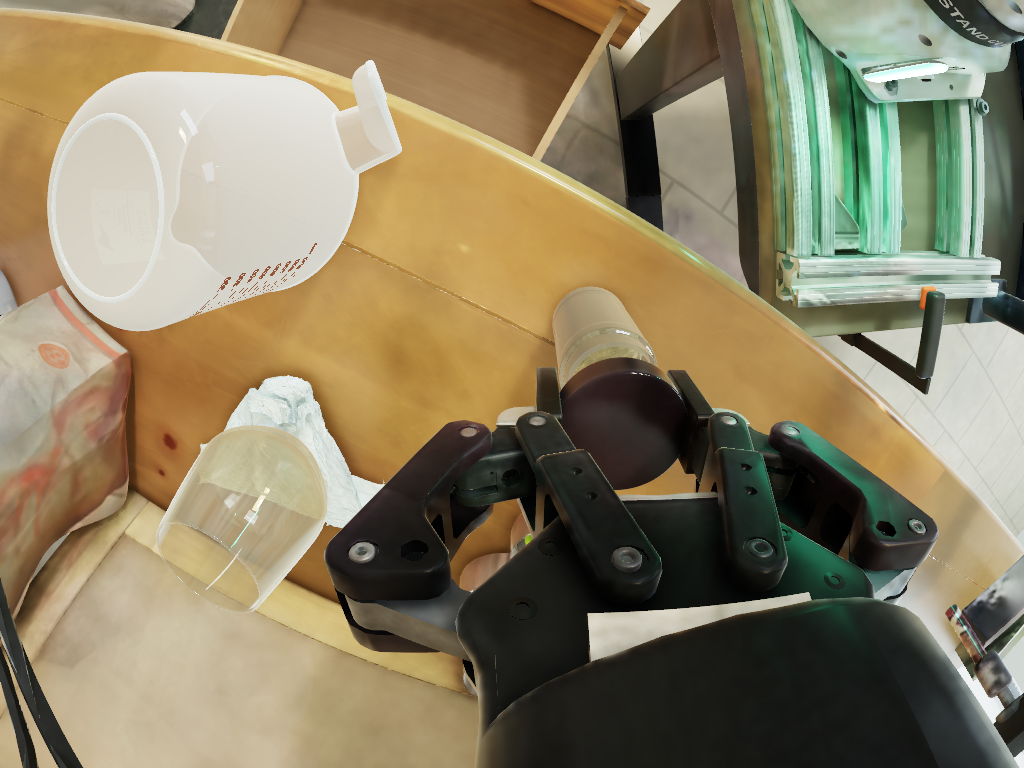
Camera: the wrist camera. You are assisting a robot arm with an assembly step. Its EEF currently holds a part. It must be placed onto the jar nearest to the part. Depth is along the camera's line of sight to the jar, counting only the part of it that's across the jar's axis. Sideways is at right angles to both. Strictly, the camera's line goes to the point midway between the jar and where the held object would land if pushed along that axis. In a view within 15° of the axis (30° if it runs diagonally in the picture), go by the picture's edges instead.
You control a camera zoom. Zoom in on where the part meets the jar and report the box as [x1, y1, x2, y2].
[430, 240, 690, 500]
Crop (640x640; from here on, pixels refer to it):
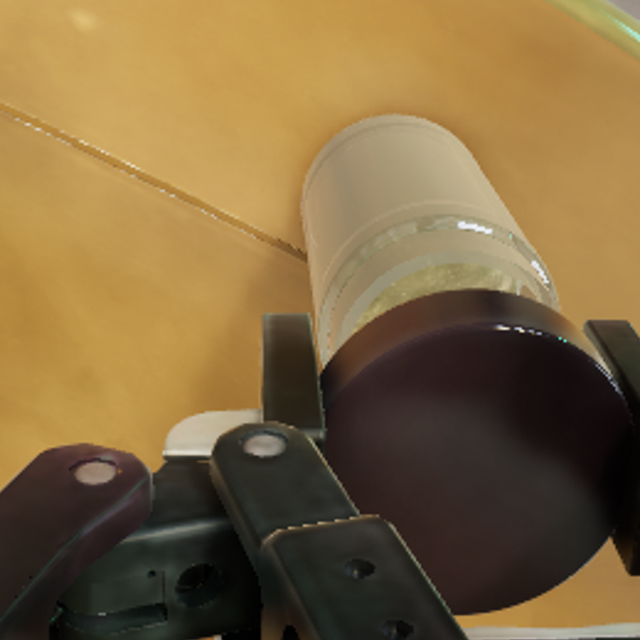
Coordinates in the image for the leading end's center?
(461, 437)
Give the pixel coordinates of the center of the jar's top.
(452, 364)
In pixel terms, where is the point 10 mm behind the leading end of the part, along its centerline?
(473, 474)
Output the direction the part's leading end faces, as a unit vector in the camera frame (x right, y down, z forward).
[0.04, -0.42, 0.91]
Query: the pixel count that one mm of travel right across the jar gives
6.3
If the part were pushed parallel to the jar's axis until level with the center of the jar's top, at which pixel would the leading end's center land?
(433, 354)
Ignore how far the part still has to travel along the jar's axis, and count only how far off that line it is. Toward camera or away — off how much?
3 mm toward the camera.
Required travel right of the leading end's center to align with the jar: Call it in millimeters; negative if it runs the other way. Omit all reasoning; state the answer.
2
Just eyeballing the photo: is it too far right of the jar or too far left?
It's too far left.
